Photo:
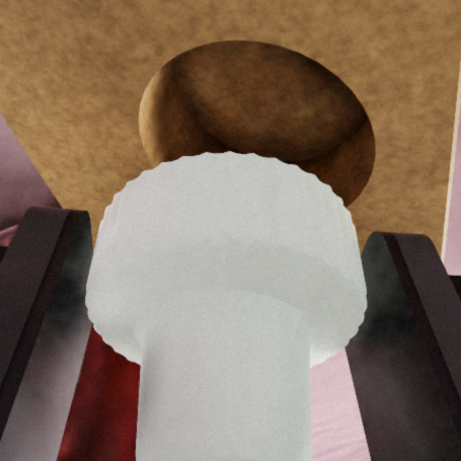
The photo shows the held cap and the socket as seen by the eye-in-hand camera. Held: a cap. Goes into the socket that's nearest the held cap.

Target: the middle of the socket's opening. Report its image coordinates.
[252, 150]
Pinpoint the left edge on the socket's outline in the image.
[138, 115]
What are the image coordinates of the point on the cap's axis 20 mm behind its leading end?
[225, 364]
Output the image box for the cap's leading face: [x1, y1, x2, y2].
[101, 148, 354, 313]
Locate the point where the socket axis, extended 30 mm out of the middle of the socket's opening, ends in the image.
[206, 296]
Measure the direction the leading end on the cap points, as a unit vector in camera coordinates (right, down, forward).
[0.00, -0.71, 0.71]
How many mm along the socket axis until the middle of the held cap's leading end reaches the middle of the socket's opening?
17 mm
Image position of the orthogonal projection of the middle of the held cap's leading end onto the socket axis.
[229, 223]
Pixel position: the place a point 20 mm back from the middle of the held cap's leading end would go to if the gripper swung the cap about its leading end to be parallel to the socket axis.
[191, 363]
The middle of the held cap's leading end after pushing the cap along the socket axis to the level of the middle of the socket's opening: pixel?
[250, 173]
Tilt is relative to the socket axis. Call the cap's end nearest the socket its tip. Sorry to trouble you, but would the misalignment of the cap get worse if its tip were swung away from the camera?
Yes
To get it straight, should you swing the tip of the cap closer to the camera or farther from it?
closer
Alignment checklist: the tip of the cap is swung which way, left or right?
left
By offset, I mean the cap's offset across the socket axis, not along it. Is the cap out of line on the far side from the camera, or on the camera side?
On the far side from the camera, 5 mm.
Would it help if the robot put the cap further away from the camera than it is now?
No
